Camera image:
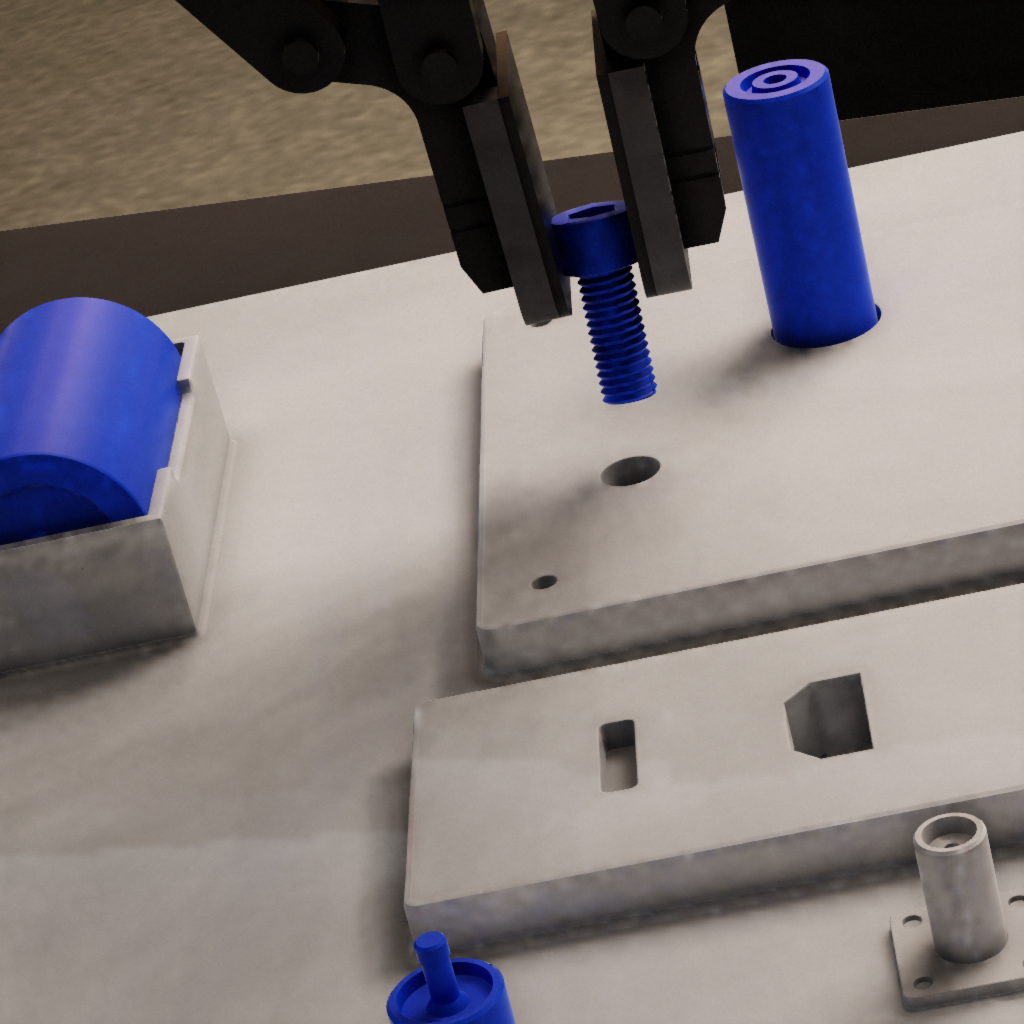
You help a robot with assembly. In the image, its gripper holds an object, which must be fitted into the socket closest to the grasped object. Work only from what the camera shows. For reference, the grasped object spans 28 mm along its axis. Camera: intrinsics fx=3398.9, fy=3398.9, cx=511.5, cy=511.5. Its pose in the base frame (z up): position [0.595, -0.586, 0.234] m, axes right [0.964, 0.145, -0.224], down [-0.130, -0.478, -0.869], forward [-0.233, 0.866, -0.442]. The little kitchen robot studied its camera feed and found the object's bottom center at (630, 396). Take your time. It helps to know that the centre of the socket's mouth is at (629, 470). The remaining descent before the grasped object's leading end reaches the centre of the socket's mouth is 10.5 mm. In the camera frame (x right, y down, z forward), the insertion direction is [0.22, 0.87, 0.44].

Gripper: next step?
Swing the object's tail end 11° toward the camera, pivoting on its bottom. Shift the object 0.3 cm left and 0.2 cm toward the camera. Then guide it straight in.
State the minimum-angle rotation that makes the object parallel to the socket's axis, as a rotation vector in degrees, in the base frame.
[11, 1, 0]
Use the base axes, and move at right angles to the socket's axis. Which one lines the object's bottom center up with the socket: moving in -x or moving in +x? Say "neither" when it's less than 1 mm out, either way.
-x
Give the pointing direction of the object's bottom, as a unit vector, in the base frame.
[0.02, -0.19, -0.98]
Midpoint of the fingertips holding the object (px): (596, 236)
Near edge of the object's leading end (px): (632, 403)
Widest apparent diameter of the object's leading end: 57 px
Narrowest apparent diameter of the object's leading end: 14 px
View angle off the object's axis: 76°
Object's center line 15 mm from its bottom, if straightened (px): (608, 304)
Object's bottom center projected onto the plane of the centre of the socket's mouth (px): (645, 459)
